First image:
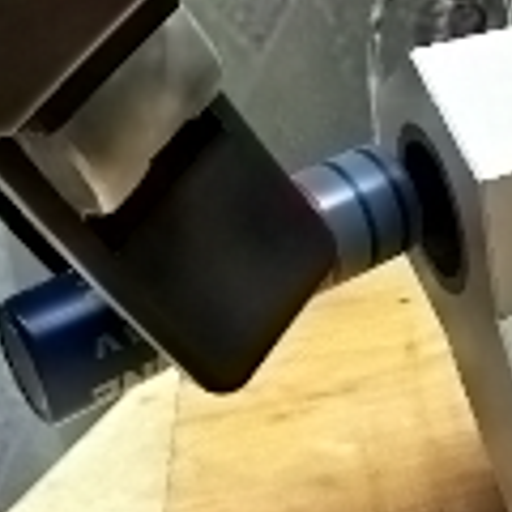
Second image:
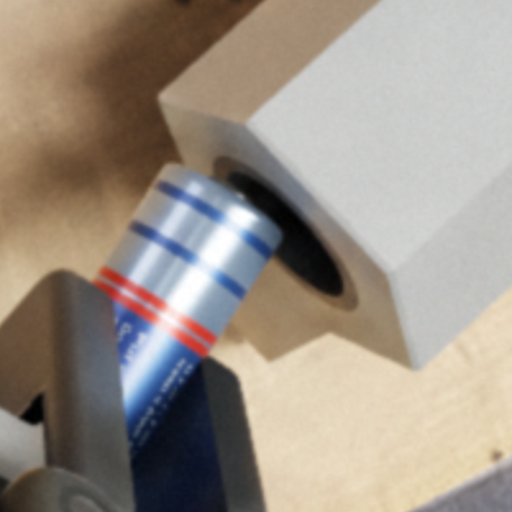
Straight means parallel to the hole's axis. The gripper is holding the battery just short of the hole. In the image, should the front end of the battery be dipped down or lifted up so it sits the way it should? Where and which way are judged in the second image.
down
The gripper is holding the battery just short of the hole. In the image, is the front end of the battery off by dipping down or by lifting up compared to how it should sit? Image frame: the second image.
up
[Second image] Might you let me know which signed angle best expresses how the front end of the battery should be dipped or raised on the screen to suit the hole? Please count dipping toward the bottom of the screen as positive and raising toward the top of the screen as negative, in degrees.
+15.4°
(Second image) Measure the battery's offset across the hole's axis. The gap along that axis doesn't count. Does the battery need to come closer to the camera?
No.
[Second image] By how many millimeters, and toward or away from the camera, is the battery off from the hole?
3.1 mm toward the camera.
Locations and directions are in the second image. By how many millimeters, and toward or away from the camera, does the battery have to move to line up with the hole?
3.1 mm away from the camera.
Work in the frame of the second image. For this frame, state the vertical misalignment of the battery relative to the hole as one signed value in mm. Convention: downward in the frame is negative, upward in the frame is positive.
+7.0 mm
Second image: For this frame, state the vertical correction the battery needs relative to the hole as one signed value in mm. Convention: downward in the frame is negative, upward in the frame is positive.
-7.0 mm
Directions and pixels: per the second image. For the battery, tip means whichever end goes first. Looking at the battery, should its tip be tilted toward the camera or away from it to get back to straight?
away
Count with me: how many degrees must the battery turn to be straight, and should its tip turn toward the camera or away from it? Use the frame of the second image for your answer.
7.8 degrees, away from the camera.
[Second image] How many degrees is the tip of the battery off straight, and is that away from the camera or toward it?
7.8°, toward the camera
